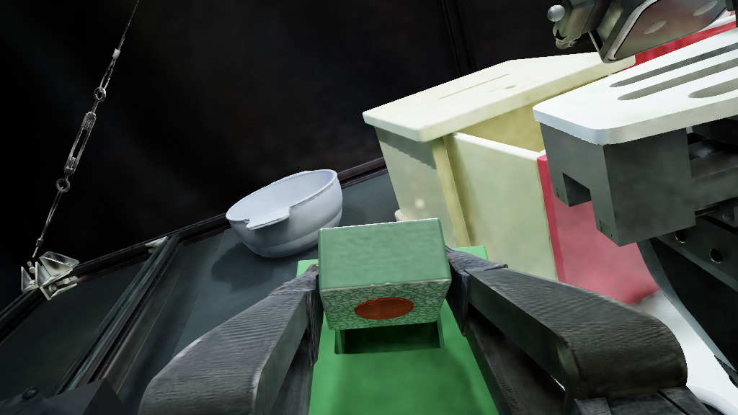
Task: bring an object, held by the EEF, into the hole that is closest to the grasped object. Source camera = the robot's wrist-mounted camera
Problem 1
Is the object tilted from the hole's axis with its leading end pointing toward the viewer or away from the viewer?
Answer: away
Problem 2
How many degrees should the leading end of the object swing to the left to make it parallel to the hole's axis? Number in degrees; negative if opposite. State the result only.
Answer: -4
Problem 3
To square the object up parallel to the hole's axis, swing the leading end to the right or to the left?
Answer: right
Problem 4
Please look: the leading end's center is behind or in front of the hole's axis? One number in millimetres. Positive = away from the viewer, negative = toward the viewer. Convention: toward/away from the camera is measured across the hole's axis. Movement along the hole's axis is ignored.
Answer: 5.1
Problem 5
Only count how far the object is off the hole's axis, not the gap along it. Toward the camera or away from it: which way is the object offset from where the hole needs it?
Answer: Away
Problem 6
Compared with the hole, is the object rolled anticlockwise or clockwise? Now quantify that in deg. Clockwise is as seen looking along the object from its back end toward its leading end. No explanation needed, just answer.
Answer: anticlockwise, 3°
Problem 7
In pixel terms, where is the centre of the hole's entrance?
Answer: (387, 321)
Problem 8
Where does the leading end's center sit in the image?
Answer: (379, 297)
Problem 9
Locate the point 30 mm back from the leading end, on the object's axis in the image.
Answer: (380, 262)
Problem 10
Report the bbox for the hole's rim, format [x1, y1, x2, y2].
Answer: [334, 290, 445, 355]
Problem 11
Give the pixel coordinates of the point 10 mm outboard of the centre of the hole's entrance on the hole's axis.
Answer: (385, 308)
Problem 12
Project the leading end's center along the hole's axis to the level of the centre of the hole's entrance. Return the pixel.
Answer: (382, 310)
